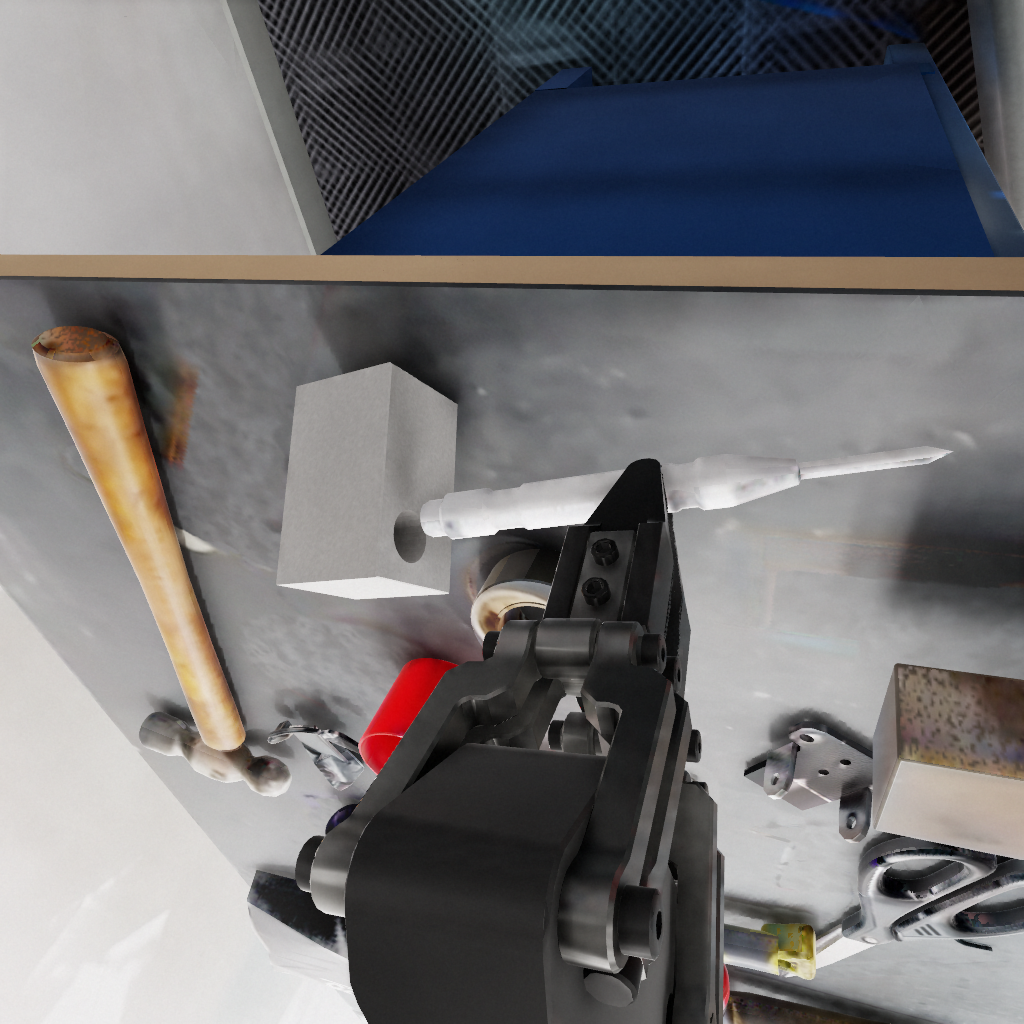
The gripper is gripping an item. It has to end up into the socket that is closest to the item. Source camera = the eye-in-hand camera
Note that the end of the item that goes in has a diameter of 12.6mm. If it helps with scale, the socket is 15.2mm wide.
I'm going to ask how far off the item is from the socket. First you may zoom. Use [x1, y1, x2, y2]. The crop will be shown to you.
[340, 410, 590, 660]
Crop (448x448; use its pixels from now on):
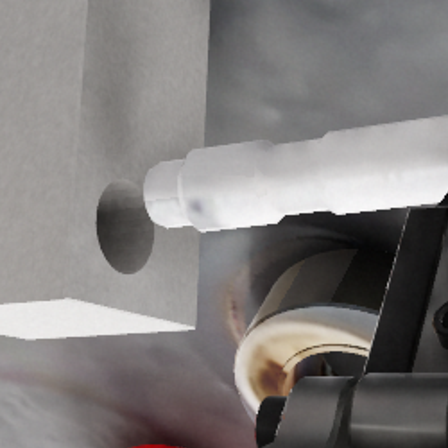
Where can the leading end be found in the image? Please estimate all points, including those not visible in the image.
[154, 196]
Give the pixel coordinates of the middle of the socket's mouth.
[126, 226]
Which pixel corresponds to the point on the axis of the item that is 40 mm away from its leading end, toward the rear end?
[403, 164]
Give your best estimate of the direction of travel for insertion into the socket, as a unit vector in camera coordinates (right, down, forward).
[-0.87, 0.10, 0.49]
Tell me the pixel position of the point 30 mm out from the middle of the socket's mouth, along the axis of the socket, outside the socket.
[288, 208]
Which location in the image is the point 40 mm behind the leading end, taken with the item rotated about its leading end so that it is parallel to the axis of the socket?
[387, 168]
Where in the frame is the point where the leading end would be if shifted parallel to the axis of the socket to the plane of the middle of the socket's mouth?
[115, 201]
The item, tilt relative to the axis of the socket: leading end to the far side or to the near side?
Near side
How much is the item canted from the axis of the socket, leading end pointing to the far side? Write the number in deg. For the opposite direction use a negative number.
-9.9
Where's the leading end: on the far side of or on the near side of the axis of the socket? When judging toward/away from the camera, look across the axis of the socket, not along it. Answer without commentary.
Near side
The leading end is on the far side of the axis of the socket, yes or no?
No
